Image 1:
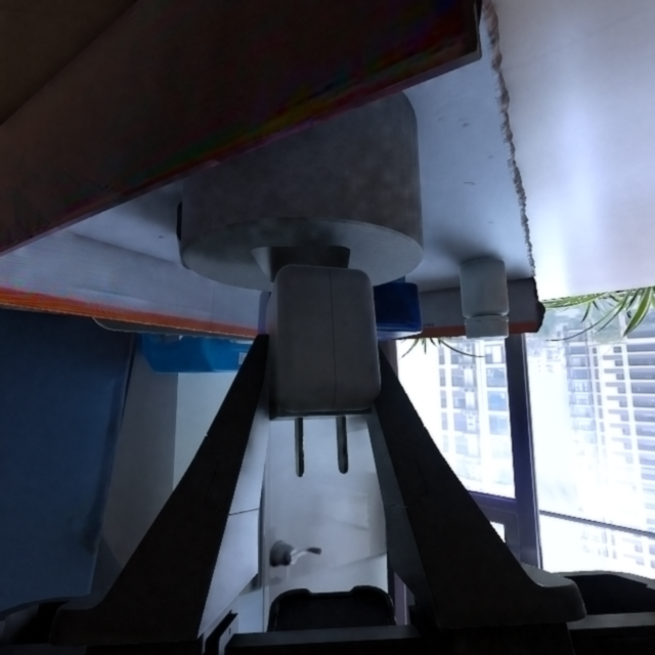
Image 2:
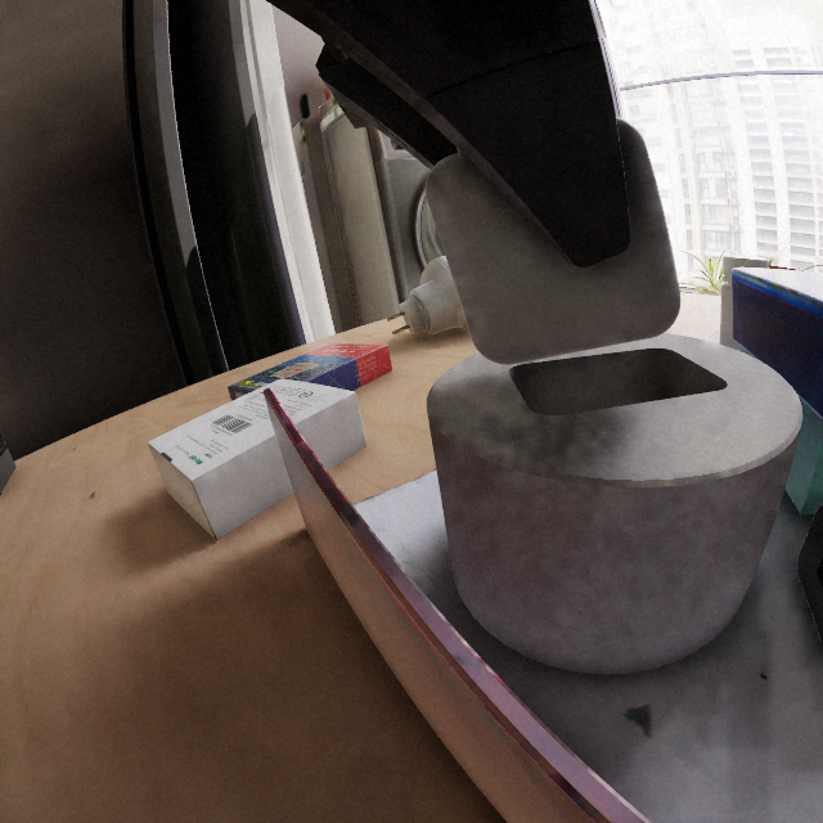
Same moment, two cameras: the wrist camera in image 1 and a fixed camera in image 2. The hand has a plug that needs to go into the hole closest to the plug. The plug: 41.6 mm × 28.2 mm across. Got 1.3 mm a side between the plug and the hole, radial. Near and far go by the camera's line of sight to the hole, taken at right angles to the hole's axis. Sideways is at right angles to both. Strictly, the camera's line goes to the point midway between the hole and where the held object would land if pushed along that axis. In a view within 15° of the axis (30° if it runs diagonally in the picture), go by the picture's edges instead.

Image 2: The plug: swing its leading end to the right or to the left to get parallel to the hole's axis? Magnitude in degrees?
Left, 8.7°

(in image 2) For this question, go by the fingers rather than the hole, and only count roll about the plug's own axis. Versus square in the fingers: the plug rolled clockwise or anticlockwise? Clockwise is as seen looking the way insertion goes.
Clockwise

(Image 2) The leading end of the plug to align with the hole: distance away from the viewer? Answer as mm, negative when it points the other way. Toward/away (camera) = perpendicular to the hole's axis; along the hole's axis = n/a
0

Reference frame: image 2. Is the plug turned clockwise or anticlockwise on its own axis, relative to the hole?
Clockwise

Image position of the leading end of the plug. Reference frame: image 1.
(312, 286)

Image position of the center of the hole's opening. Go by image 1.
(304, 267)

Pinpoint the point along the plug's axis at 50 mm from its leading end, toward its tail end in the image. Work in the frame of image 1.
(318, 442)

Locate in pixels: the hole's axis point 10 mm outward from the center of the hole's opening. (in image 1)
(305, 295)

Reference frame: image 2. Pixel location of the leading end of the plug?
(579, 336)

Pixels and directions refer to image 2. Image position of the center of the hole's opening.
(615, 375)

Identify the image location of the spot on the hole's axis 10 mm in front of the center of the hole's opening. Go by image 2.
(614, 329)

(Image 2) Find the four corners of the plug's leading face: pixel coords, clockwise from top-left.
(504, 337), (645, 309), (675, 338), (492, 373)

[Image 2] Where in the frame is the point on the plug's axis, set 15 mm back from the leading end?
(563, 267)

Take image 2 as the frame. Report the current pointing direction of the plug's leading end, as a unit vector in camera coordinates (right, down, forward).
[0.31, 0.89, 0.34]

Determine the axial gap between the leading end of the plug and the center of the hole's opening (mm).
8 mm

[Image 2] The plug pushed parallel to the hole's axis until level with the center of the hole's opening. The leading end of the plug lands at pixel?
(580, 374)

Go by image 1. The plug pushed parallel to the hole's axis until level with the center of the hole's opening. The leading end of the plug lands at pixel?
(312, 261)
